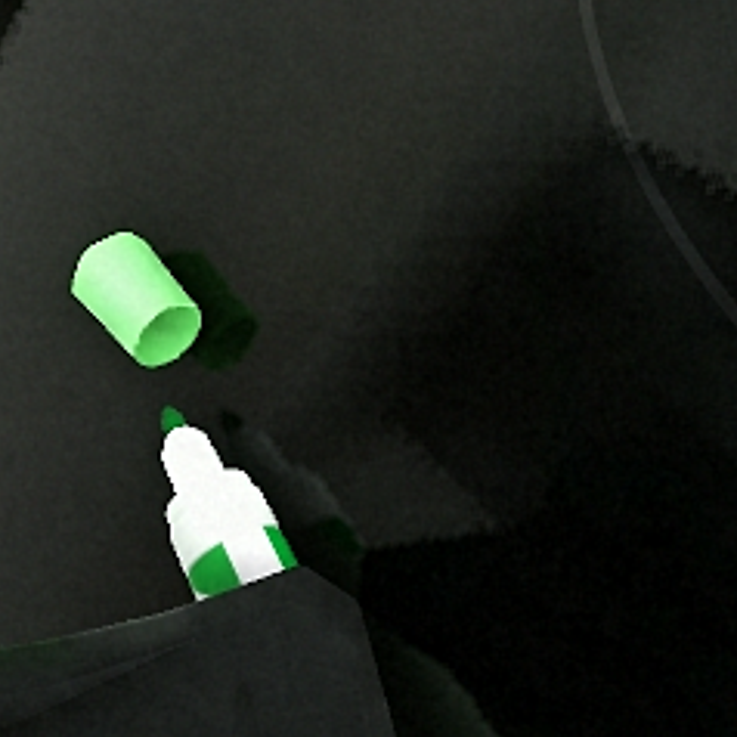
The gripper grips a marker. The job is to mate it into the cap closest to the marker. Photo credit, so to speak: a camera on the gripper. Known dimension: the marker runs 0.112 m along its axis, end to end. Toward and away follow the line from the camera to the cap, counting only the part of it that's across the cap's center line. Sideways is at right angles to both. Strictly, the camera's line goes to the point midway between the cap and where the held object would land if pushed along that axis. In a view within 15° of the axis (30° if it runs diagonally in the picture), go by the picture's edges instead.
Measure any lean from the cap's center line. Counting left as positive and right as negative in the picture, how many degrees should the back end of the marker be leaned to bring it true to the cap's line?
-11°

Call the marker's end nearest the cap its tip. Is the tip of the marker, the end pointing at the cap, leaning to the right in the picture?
Yes

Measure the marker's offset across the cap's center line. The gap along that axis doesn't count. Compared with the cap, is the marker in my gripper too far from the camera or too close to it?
It's too far from the camera.

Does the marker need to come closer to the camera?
Yes.
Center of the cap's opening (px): (168, 335)
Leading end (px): (166, 409)
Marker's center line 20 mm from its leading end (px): (209, 500)
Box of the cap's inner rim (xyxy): [137, 306, 198, 364]
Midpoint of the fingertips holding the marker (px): (282, 618)
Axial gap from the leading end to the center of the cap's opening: 8.3 mm
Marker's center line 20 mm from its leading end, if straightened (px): (226, 486)
